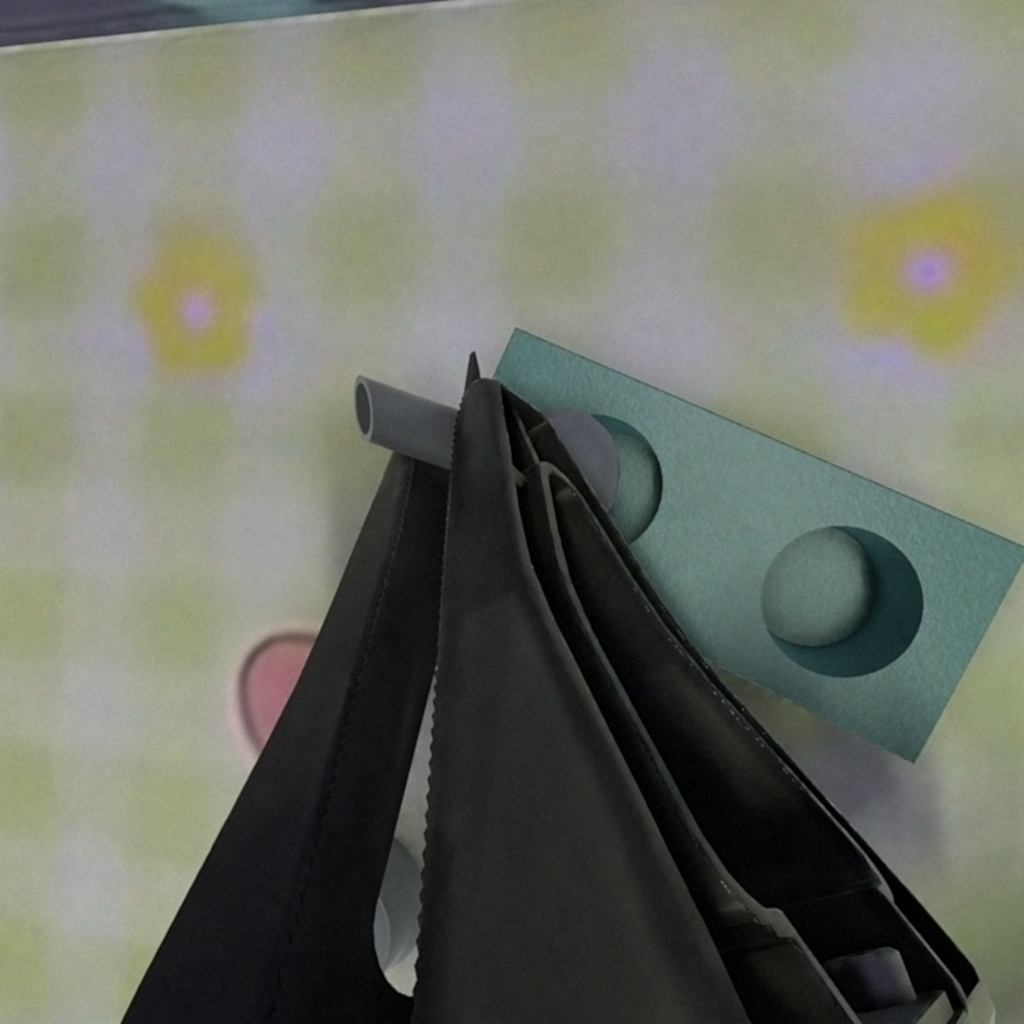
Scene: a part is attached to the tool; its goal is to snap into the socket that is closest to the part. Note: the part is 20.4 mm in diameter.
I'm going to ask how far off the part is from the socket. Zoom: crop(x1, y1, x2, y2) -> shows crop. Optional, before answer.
crop(280, 240, 730, 690)
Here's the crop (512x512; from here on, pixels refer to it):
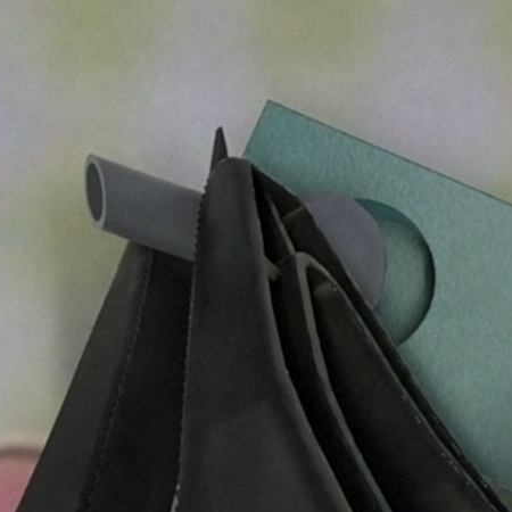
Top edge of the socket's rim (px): [353, 198]
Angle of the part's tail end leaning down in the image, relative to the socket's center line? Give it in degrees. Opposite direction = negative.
-6
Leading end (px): [316, 267]
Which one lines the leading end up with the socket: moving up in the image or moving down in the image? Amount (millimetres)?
Down, 1.2 mm
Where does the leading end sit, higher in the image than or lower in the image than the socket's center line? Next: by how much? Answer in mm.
Higher, 1.2 mm
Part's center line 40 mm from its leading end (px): [133, 205]
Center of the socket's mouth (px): [353, 278]
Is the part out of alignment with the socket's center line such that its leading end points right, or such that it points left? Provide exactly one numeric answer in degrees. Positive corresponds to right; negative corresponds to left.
16
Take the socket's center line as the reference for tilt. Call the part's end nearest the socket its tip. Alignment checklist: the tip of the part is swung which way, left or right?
right
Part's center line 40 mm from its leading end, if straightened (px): [241, 244]
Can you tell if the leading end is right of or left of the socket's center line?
Left
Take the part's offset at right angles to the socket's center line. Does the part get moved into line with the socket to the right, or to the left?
right
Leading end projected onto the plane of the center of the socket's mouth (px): [327, 270]
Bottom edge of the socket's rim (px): [353, 359]
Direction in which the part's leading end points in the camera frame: [0.49, 0.10, 0.87]
